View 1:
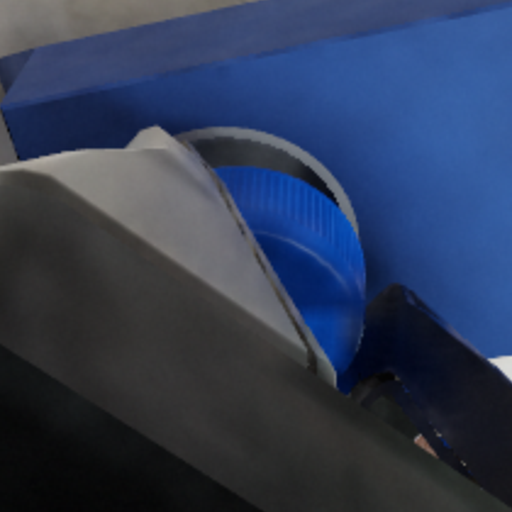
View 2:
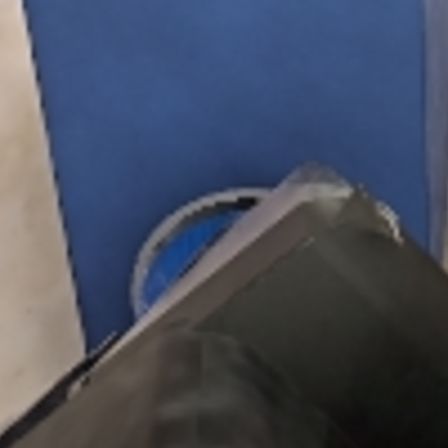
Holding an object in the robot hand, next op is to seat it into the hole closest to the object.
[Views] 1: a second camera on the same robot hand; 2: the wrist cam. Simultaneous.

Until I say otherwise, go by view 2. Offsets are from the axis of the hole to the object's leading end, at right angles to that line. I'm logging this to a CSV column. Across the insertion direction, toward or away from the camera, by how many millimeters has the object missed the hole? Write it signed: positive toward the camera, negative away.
2
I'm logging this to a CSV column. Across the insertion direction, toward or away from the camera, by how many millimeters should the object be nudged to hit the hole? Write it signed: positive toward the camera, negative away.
-2
